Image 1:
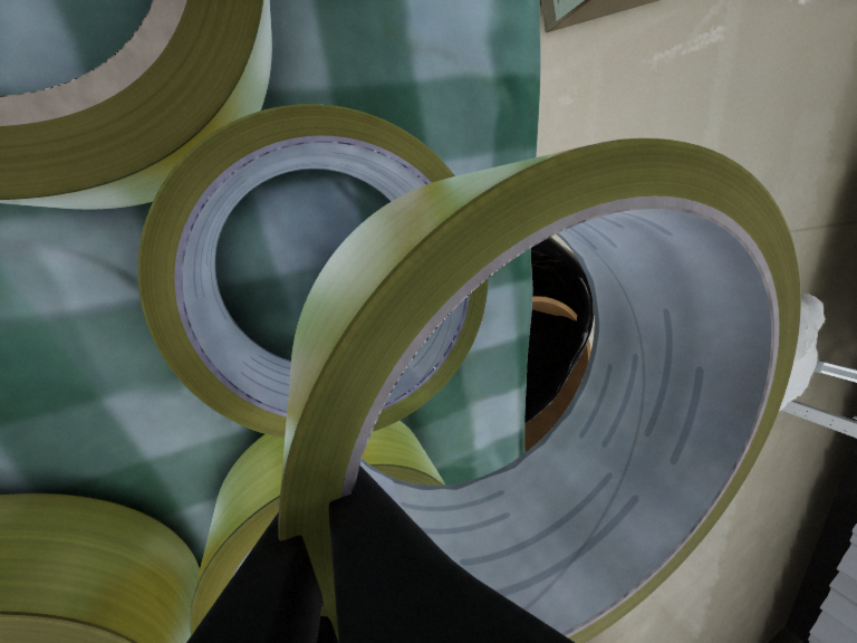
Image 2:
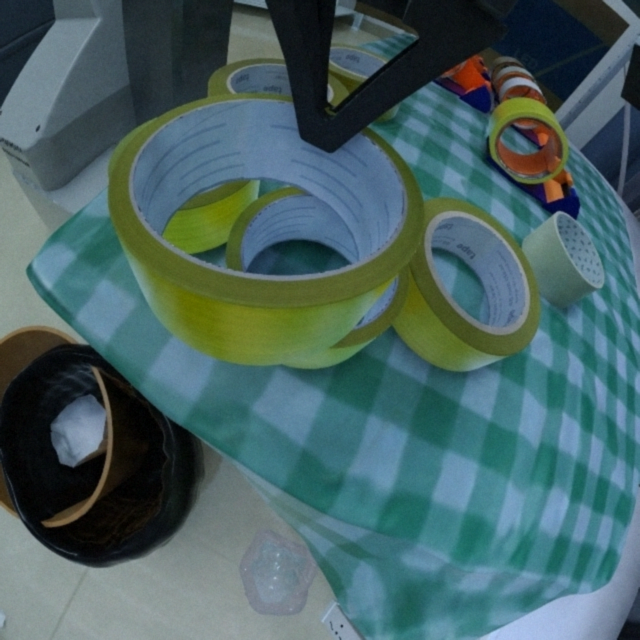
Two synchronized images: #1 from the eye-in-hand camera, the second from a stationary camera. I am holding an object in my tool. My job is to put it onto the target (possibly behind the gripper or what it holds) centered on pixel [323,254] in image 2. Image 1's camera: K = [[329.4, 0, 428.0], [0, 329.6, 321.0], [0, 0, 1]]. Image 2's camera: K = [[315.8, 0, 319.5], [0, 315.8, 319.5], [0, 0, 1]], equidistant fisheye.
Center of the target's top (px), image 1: (347, 294)
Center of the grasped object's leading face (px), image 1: (478, 363)
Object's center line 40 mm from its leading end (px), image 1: (601, 469)
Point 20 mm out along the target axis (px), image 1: (363, 310)
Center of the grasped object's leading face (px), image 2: (260, 247)
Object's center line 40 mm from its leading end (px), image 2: (274, 160)
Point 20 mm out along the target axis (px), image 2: (336, 228)
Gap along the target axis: 21.2 mm
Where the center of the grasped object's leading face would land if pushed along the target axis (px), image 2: (256, 274)
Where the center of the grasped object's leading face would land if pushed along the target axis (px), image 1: (443, 338)
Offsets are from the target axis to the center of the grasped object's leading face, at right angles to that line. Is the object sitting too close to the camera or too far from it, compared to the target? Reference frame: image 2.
Too close
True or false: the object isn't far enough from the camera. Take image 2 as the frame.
True
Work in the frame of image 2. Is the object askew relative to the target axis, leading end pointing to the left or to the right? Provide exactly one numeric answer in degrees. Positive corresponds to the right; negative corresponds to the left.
0.8
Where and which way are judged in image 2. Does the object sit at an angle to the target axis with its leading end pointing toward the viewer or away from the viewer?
Toward
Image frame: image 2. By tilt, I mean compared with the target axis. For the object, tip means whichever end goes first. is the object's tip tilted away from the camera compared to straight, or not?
no
